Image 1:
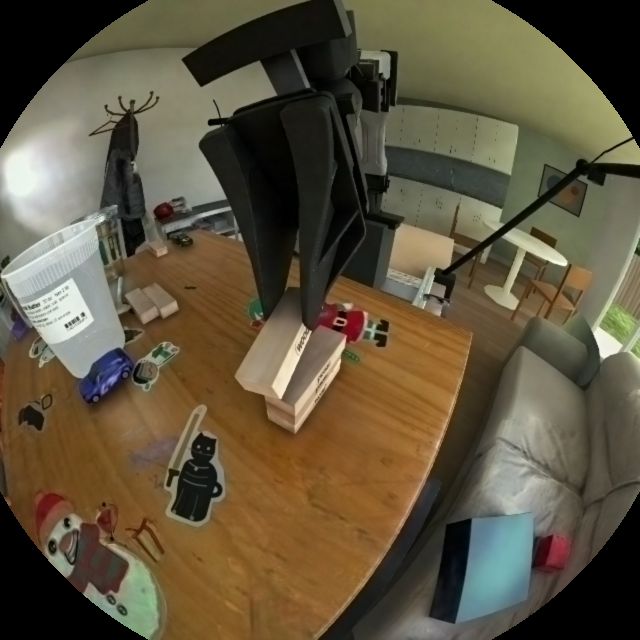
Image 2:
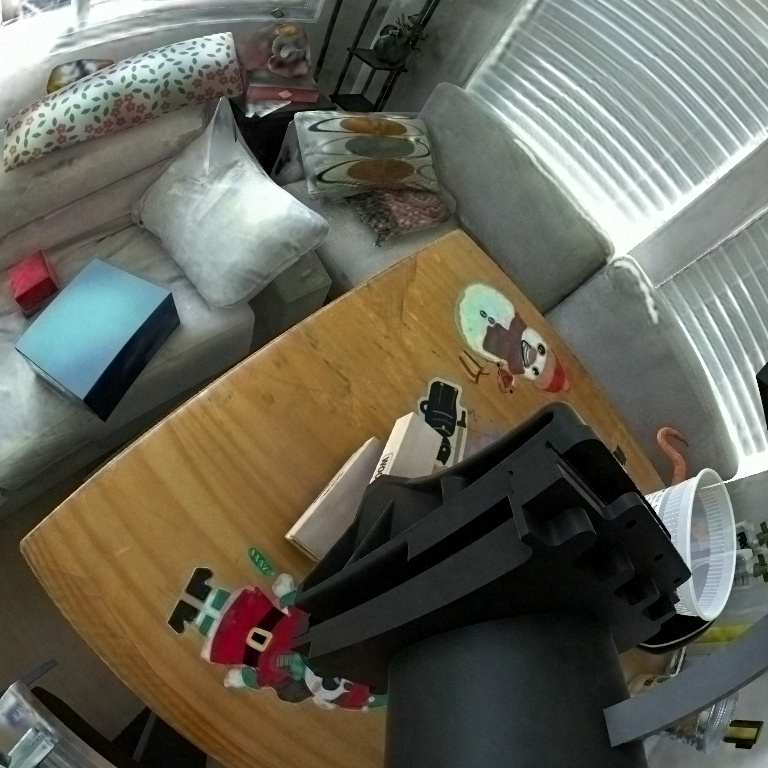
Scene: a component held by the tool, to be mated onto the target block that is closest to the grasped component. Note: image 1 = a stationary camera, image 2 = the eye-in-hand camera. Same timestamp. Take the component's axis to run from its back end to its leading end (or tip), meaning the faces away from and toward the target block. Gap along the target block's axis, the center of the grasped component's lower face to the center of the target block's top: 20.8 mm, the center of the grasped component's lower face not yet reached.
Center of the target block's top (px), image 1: (309, 358)
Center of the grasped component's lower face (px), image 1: (287, 343)
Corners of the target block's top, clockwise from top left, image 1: (319, 323), (347, 334), (295, 406), (261, 387)
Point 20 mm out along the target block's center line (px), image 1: (310, 337)
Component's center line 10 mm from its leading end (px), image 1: (283, 332)
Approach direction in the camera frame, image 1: [-0.06, 0.78, 0.62]
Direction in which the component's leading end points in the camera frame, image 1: [0.19, 0.70, 0.69]
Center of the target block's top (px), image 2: (352, 497)
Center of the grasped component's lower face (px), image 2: (390, 486)
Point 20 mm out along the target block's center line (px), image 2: (363, 494)
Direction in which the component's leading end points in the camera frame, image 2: [-0.60, 0.38, 0.71]
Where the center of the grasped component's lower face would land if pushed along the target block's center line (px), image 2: (376, 490)
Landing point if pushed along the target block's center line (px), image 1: (288, 365)
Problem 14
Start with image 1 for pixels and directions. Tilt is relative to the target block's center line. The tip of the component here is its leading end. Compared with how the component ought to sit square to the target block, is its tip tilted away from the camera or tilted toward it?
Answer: Away from the camera
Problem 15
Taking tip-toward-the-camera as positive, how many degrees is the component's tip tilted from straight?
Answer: -6 degrees
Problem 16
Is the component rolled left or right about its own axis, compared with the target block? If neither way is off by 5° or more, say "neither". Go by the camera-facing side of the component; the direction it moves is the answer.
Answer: Right
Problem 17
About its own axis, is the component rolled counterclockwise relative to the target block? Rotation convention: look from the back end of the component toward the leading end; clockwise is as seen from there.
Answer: Yes
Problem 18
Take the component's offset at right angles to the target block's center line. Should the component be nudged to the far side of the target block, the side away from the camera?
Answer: Yes
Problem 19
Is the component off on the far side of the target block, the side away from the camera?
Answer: No
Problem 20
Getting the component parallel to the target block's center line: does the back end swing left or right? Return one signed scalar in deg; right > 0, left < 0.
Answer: 15
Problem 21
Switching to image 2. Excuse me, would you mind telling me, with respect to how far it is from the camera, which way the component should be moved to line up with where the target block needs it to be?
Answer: Nearer the camera
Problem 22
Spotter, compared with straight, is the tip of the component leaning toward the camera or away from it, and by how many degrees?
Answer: Toward the camera, 16°
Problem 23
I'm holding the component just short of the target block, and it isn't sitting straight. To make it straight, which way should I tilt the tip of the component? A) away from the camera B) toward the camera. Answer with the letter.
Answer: A
